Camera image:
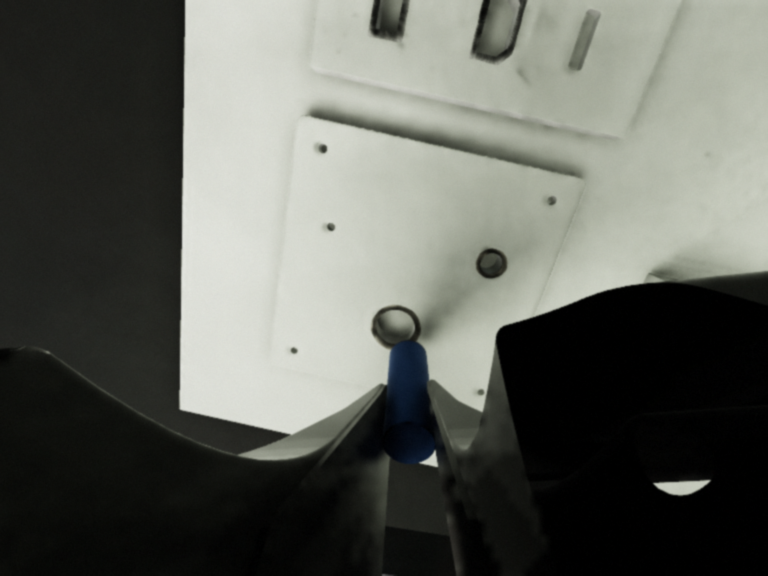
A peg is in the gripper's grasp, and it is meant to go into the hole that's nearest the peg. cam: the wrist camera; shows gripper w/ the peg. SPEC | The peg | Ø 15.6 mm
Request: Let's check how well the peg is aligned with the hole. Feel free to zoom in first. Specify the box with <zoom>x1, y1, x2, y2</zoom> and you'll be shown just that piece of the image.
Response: <zoom>290, 290, 490, 490</zoom>
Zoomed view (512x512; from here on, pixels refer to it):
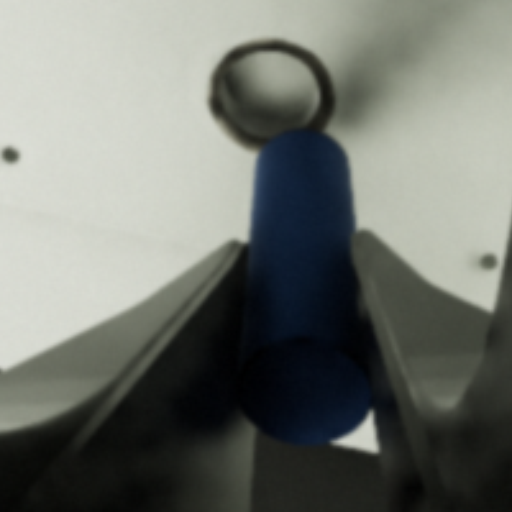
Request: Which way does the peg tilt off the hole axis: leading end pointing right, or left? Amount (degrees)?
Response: Left, 1°
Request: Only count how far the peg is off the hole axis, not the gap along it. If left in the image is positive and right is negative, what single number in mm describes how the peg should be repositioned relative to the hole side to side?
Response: +6.0 mm
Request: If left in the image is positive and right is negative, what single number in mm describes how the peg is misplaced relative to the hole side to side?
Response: -6.0 mm
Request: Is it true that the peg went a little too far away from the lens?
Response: Yes
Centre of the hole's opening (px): [270, 96]
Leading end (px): [302, 169]
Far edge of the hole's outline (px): [268, 140]
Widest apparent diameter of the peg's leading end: 95 px
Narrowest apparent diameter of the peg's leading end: 82 px
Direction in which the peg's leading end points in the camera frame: [0.06, -0.34, 0.94]
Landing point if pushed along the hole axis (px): [302, 135]
